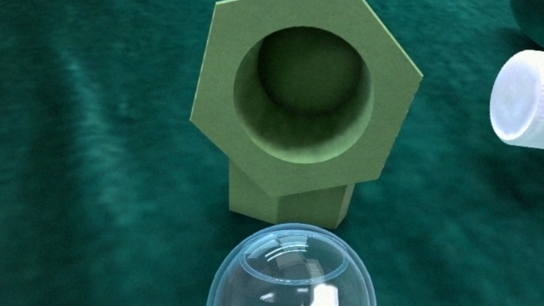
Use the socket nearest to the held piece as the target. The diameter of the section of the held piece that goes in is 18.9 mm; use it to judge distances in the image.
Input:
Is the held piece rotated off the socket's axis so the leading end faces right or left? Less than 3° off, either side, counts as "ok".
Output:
Left
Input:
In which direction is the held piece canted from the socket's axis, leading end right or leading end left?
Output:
Left
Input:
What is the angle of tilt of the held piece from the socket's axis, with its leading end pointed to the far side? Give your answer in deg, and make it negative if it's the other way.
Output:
-24.7
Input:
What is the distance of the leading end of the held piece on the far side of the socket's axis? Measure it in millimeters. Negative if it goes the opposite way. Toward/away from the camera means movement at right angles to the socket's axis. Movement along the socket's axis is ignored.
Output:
12.0
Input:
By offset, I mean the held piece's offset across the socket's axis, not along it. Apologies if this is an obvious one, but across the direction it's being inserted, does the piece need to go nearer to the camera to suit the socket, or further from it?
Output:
nearer
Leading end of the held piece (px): (295, 234)
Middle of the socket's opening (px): (303, 99)
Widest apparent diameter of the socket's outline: 141 px
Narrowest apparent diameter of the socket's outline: 136 px
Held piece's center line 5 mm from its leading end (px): (294, 271)
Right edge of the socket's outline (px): (372, 109)
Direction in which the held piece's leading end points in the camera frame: [-0.01, -0.75, 0.66]
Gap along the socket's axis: 20.9 mm
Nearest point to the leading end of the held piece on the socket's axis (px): (295, 147)
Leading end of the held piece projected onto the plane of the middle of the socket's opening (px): (303, 166)
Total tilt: 25.1°
